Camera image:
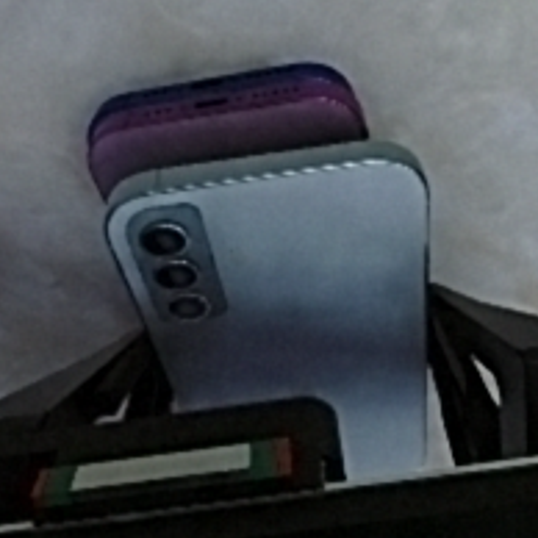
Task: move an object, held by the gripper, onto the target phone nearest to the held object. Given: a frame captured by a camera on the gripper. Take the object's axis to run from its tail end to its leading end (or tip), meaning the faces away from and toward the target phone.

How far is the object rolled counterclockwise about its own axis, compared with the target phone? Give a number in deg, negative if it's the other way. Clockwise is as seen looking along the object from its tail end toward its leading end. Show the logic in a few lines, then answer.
Across its leading end, its midline runs from (172, 365) to (422, 332)
Matched to the target phone, that would run from (175, 371) to (421, 325)
So it's rolled about 6° clockwise
Answer: -6

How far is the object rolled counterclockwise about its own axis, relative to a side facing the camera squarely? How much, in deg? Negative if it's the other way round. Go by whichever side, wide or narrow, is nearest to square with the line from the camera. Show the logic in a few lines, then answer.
Across its leading end, its midline runs from (172, 365) to (422, 332)
Square to the camera, that would run from (170, 360) to (421, 336)
So it's rolled about 4° counterclockwise
Answer: 4

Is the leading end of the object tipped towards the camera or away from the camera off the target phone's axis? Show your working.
If it were straight, the object would be seen about 52° from end-on
It's seen about 56° from end-on
Its tail end leans 56 - 52 = 4° away from the camera, so its leading end points towards the camera
Answer: Towards

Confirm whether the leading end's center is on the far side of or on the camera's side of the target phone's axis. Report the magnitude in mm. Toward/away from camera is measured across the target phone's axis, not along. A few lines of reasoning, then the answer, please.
Leading end at (296, 348), target phone at (278, 317)
Gap along the axis ≈ 11.7 mm
Pushed straight on, it lands at (298, 316)
Its miss has a component of 2.4 px towards the camera
Scale that way ≈ 2.23 px/mm
Offset = 2.4 / 2.23 = 1.1 mm
Answer: Camera's side, 1.1 mm

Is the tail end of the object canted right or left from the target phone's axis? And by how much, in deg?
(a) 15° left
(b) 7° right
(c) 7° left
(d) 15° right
b

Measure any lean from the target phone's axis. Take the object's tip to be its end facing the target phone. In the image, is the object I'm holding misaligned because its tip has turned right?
No
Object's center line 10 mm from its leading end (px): (299, 380)
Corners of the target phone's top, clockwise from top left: (67, 135), (357, 86), (426, 445), (230, 459)
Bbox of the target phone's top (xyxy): [67, 86, 426, 459]
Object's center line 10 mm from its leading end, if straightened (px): (294, 378)
